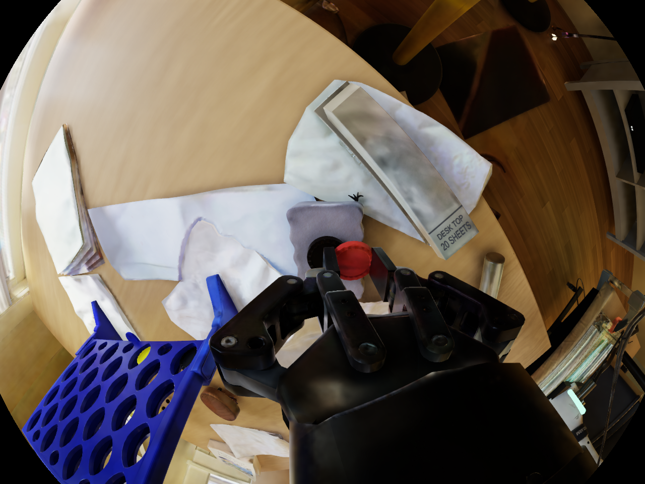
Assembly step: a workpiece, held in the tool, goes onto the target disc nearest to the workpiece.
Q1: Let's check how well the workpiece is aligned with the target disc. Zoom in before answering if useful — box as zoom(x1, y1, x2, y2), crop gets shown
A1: zoom(290, 190, 460, 360)
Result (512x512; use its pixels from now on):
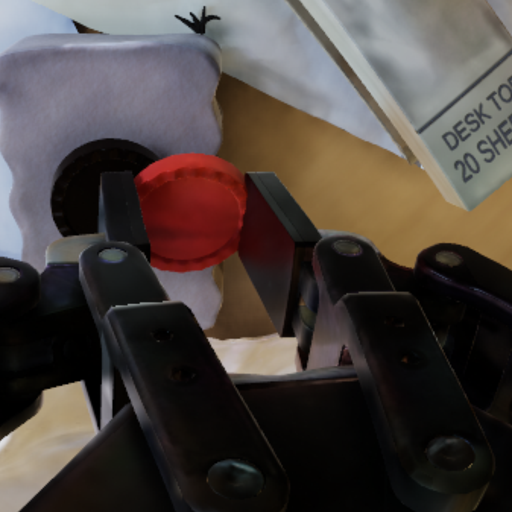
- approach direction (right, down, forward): [0.04, -0.39, 0.92]
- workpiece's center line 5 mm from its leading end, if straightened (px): (188, 216)
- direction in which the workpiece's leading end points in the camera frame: [-0.06, -0.55, 0.83]
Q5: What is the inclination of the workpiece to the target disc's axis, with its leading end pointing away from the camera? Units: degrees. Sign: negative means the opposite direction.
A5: -11
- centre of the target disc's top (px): (114, 207)
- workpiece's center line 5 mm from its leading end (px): (190, 219)
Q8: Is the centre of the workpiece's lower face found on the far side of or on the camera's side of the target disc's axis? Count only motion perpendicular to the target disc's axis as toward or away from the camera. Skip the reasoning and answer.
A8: camera's side
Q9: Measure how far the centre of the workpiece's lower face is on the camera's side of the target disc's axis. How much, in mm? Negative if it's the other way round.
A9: 2.0
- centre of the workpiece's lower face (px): (187, 206)
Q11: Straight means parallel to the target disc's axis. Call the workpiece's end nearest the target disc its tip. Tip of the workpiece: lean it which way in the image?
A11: Right
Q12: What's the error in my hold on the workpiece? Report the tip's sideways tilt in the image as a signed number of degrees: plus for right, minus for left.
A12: -5°
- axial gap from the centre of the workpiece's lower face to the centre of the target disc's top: 5.2 mm
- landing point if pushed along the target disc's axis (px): (185, 197)
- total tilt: 12°
